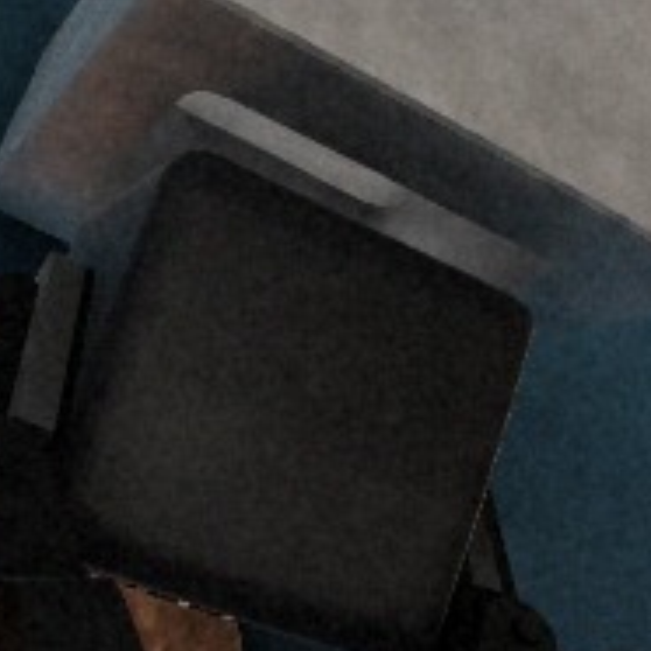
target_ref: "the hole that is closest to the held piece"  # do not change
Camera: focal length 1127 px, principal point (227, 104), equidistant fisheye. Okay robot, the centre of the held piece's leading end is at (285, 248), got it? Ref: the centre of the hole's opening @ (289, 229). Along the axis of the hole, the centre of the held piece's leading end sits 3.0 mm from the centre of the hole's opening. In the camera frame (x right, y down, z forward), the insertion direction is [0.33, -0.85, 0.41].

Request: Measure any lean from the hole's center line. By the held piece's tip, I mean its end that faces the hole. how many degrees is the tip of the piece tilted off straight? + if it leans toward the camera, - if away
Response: +3.4°
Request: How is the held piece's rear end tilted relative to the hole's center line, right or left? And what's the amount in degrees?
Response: 1.1° right
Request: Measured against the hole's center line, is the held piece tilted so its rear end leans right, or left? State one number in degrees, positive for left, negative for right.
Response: -1.1
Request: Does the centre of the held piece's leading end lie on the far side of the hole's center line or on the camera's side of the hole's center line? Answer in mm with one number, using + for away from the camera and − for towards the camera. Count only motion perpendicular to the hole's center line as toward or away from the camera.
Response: 0.3
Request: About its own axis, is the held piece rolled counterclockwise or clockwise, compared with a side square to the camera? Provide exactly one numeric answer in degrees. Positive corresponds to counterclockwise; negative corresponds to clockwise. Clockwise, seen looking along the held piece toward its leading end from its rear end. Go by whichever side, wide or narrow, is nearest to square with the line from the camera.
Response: -19.9
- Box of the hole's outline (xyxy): [69, 81, 566, 324]
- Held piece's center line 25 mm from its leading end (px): (235, 397)
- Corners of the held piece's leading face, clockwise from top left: (80, 210), (196, 134), (539, 290), (342, 321)
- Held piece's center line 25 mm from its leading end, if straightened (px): (233, 395)
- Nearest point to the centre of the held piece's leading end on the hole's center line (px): (283, 246)
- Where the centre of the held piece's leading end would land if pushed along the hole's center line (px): (291, 231)
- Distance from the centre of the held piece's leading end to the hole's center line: 0.5 mm
